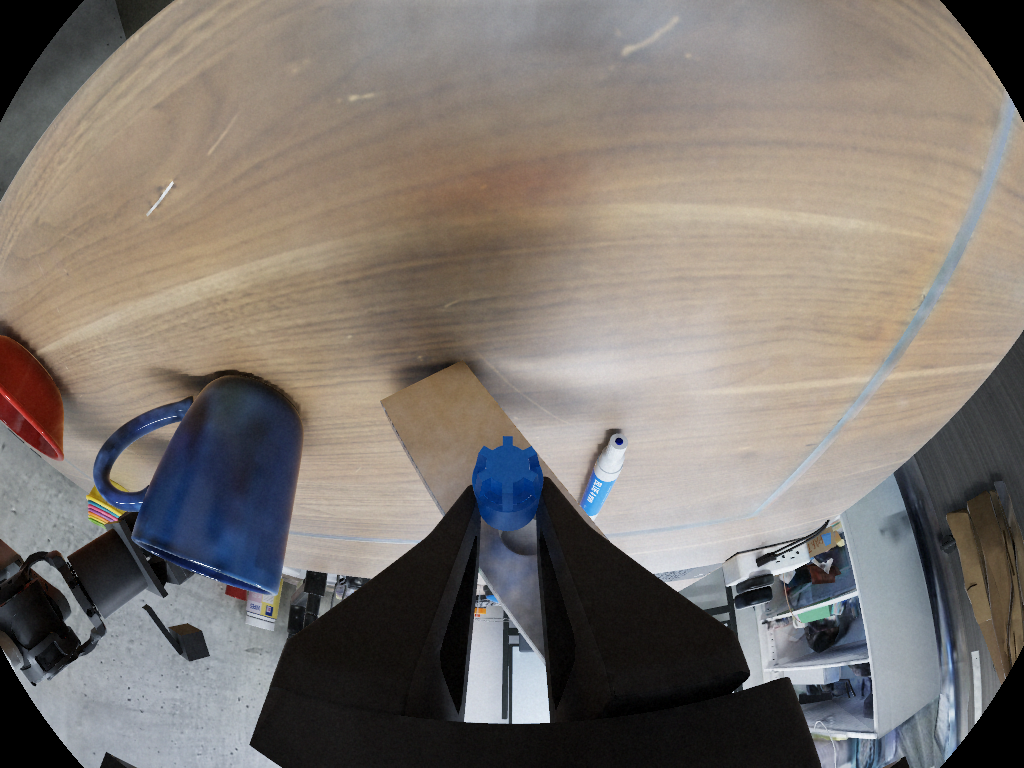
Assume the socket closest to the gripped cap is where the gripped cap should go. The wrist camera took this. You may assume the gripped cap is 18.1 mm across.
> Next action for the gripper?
Tilt the gripped cap's tail end 3° away from the camera, pivoting on its leading end. Shift the gripped cap 6.3 mm right and 1.4 mm towards the camera. Then push it straight in.
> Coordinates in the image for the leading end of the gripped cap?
[507, 502]
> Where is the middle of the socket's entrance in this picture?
[527, 528]
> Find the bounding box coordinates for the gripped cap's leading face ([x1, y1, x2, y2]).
[477, 475, 537, 531]
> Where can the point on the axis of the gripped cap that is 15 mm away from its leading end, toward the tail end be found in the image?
[507, 484]
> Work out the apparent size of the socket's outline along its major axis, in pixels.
57
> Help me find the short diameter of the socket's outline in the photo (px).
53
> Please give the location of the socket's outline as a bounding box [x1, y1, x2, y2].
[498, 502, 555, 555]
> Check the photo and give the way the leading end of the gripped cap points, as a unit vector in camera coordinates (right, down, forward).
[-0.01, 0.59, 0.81]
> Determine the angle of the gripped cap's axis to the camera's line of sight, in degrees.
19
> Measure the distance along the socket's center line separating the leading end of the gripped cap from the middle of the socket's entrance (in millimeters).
19.8
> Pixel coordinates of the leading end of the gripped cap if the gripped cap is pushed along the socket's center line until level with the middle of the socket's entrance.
[508, 523]
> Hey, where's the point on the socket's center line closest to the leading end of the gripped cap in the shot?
[529, 507]
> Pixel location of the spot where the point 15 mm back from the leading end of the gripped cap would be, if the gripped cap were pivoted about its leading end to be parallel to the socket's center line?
[506, 482]
